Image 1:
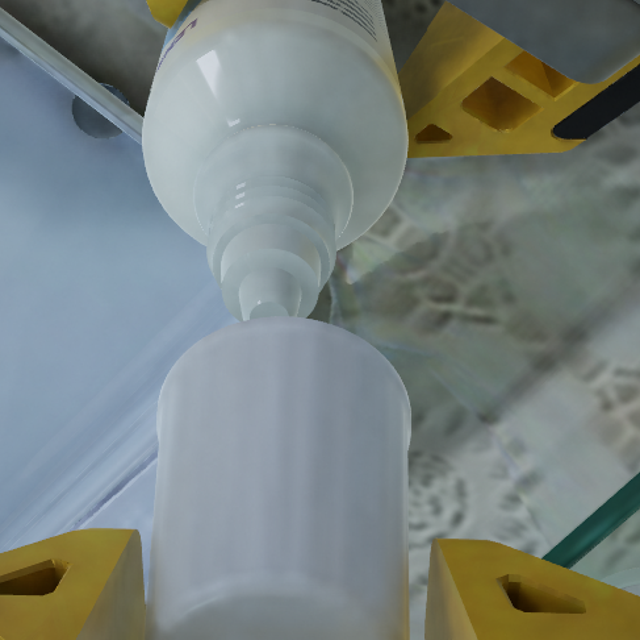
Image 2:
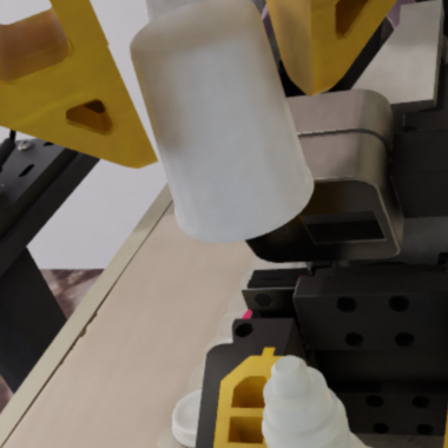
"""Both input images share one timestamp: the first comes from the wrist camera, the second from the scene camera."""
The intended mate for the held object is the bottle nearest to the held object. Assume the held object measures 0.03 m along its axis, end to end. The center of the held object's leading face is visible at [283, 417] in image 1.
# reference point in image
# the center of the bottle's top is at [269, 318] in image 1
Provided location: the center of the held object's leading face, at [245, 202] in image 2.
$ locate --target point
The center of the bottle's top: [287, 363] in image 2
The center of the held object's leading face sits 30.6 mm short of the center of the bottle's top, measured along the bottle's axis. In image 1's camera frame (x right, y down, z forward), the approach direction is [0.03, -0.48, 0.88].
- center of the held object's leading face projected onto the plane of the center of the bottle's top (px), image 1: [288, 258]

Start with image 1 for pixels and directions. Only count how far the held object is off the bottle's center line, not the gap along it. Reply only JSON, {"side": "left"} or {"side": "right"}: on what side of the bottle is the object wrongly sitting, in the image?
{"side": "right"}

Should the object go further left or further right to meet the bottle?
left

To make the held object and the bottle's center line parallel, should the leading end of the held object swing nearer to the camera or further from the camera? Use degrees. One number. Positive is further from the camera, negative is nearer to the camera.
+1
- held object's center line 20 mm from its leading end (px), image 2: [211, 90]

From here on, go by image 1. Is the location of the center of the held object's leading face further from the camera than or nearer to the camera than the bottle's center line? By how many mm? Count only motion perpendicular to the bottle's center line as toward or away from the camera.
8.9 mm nearer

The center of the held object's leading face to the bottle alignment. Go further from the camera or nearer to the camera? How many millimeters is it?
8.9 mm further
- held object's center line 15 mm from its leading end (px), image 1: [279, 530]
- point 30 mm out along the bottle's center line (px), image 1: [260, 481]
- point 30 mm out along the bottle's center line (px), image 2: [246, 232]
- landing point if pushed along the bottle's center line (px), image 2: [284, 334]
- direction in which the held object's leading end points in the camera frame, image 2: [0.23, 0.67, 0.70]
